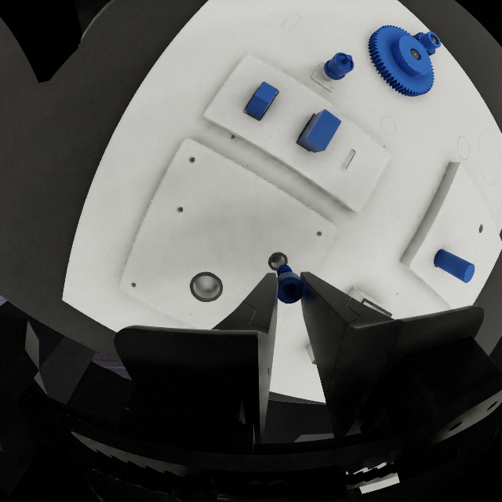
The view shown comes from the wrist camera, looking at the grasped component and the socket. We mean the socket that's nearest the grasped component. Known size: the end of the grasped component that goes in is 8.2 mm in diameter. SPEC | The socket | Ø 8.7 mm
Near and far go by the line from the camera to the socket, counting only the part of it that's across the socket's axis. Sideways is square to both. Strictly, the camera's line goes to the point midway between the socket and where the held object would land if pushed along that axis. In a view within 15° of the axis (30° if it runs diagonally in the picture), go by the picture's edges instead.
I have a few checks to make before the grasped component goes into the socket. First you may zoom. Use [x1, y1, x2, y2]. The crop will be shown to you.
[260, 230, 360, 330]
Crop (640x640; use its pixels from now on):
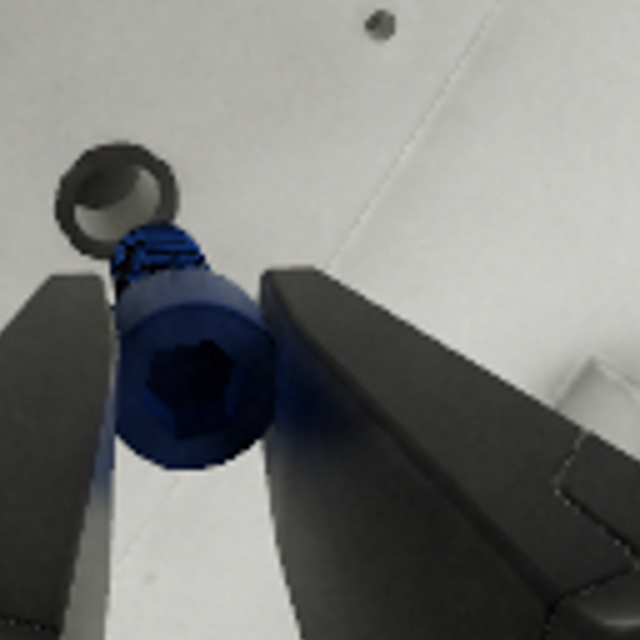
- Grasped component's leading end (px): (155, 264)
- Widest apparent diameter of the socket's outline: 88 px
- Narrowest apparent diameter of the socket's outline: 80 px
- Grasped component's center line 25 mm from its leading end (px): (188, 370)
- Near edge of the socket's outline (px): (97, 168)
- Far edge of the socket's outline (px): (137, 238)
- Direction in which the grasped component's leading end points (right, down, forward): [0.04, -0.22, 0.98]
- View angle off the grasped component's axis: 18.3 degrees
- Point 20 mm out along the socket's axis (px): (163, 283)
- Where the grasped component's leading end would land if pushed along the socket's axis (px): (108, 182)

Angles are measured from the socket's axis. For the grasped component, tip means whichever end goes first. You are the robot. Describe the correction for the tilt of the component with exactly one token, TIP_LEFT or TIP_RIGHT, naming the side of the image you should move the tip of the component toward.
TIP_LEFT

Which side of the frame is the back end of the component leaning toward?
Left

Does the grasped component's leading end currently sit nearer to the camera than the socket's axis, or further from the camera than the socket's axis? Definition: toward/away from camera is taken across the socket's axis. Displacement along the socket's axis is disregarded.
Nearer

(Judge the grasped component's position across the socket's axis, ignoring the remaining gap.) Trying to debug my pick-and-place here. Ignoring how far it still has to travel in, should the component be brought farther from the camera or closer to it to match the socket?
Farther

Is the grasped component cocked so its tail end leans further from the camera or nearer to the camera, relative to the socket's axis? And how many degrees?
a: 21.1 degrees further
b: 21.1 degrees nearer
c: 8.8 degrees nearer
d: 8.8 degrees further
c

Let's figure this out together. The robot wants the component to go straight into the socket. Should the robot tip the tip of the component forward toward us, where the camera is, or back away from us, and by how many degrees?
Forward toward us, 8.8 degrees.
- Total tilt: 9.6 degrees
